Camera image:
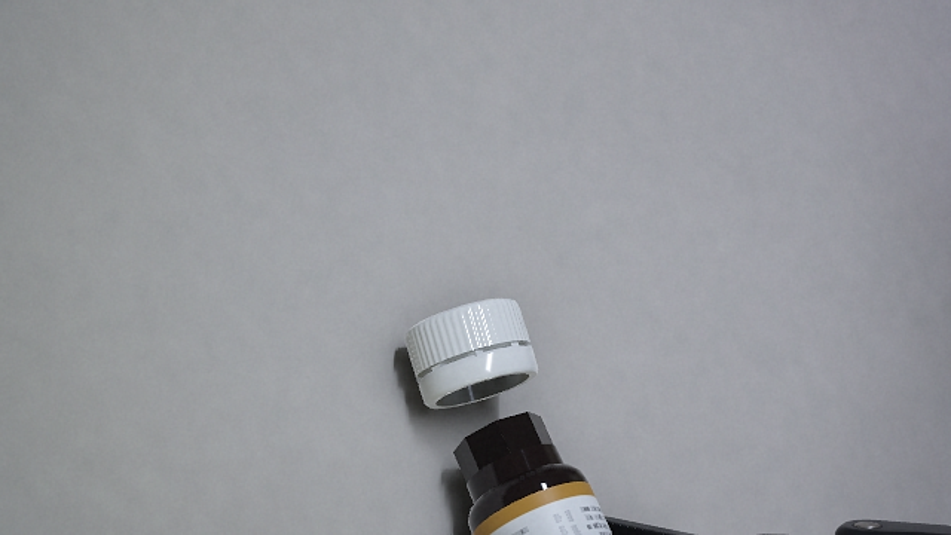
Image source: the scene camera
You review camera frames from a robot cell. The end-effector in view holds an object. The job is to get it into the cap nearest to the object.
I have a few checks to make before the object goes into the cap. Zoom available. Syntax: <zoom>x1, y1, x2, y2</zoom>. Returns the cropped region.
<zoom>410, 305, 640, 535</zoom>
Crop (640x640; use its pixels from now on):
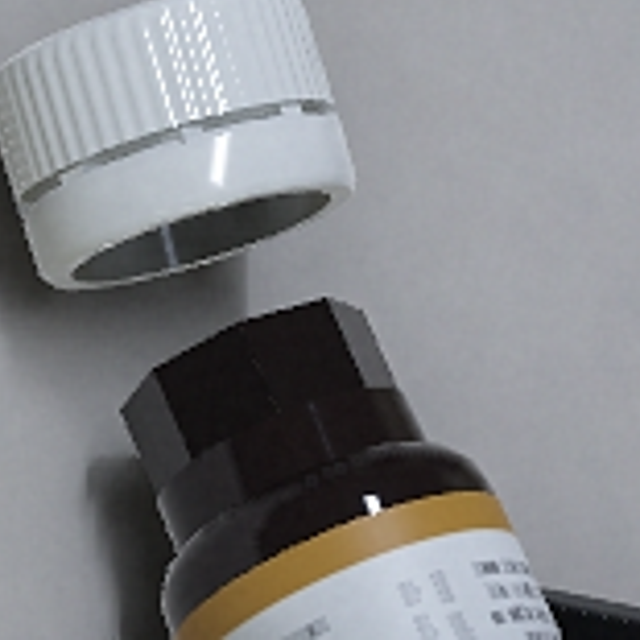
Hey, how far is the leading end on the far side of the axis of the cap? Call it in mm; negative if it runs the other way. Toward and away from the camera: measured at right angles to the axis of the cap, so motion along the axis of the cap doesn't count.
0
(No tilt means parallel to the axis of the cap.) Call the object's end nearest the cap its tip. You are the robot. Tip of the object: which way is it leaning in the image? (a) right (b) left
b
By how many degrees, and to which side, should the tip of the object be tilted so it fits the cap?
7° to the right
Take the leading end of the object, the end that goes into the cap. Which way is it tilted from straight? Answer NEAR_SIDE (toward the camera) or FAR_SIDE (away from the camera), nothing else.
FAR_SIDE
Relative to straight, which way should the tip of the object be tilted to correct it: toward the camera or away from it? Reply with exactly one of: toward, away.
toward
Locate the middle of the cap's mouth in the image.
[201, 236]
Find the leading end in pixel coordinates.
[241, 359]
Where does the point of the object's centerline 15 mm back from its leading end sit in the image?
[328, 554]
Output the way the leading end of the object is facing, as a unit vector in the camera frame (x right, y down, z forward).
[-0.39, -0.87, 0.31]
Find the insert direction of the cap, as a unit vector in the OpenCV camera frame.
[-0.29, -0.93, 0.20]
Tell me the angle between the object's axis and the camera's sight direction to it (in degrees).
75 degrees
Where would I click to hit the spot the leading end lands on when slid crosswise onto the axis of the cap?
[239, 360]
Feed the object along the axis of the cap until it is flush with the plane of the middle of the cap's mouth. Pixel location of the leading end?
[202, 235]
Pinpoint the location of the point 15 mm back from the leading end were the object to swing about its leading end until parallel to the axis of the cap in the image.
[305, 568]
